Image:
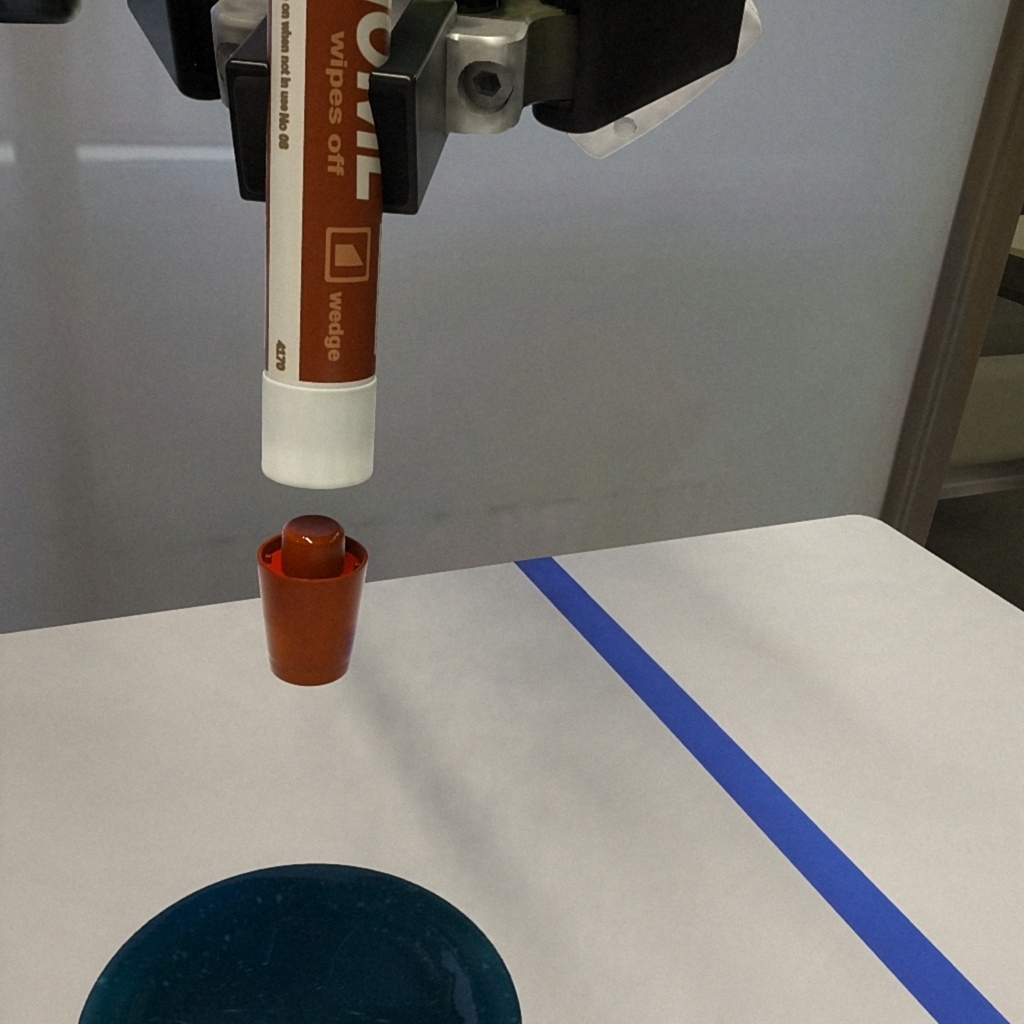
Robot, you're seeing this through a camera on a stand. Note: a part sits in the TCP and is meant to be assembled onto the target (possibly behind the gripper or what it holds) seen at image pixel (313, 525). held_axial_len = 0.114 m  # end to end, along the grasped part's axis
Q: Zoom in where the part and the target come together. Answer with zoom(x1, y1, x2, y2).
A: zoom(160, 270, 510, 620)
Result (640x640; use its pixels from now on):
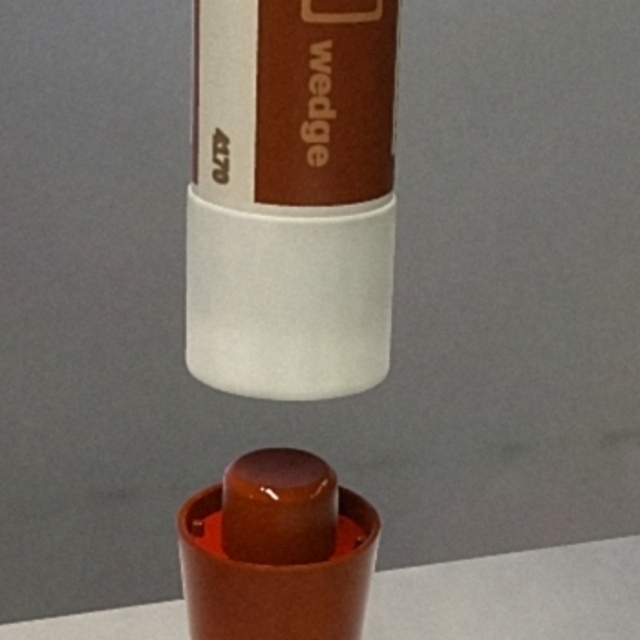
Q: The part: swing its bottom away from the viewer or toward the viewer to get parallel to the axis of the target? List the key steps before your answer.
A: Bottom at (288, 367)
20 mm back along its center line: (294, 151)
If it were straight, that would be at (293, 157)
The difference has a component of 6.2 px away from the viewer
At about 3.7 px/mm, that's 6.2 / 3.7 = 1.7 mm
Its top leans asin(1.7 / 20) = 5° that way, so its bottom points toward the viewer
Answer: away
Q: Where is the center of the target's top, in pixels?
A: (281, 467)
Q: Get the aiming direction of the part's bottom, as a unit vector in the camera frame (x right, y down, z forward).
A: [-0.09, 0.93, 0.36]
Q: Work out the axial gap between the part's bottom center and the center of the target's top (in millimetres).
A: 10.2 mm
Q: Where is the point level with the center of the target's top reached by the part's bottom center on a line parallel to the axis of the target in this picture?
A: (285, 467)
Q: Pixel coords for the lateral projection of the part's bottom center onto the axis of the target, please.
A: (283, 367)
